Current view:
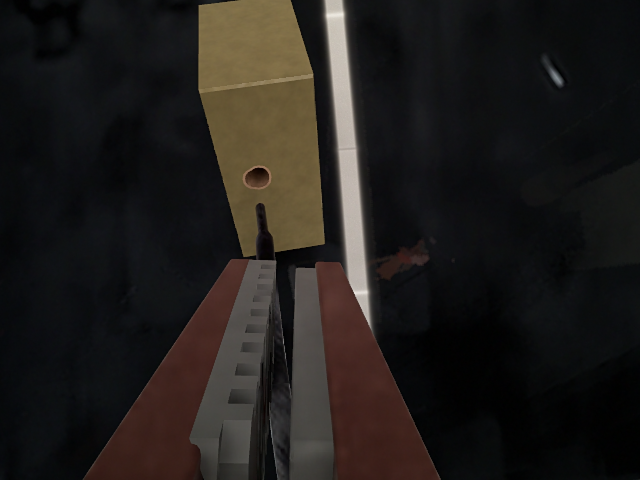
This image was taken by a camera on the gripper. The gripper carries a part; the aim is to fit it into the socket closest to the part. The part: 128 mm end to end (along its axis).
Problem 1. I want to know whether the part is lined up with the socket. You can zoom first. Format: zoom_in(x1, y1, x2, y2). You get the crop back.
zoom_in(200, 120, 340, 260)
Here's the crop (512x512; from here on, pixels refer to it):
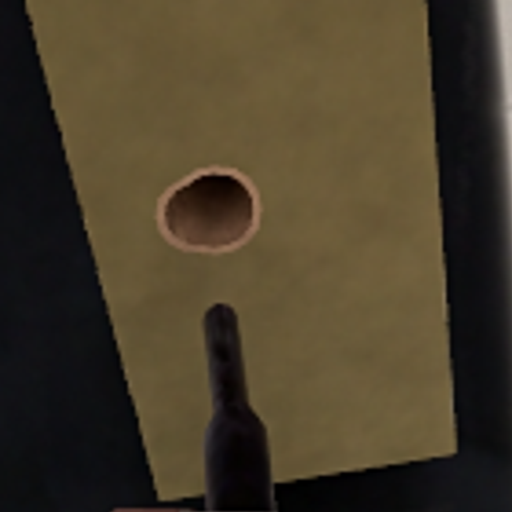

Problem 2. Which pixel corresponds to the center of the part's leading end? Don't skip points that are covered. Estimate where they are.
(219, 319)

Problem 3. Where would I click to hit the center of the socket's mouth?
(211, 211)

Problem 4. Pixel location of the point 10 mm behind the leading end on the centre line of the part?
(236, 440)

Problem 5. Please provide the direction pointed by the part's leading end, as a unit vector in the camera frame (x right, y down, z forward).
[-0.18, -0.71, 0.69]

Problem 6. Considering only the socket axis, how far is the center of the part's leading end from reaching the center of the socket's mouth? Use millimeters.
2.5 mm

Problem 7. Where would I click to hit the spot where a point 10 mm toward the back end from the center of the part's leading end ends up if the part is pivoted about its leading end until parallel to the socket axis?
(234, 445)

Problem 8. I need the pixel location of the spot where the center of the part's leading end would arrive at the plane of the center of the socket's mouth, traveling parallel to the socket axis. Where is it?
(216, 290)

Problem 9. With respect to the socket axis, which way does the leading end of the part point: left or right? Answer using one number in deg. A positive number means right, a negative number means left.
-1

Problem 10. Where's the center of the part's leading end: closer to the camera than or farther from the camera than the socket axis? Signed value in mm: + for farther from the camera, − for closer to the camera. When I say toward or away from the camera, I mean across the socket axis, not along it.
6.1

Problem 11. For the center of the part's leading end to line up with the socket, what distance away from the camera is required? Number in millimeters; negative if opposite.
-6.1

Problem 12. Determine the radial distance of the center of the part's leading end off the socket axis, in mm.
6.1 mm
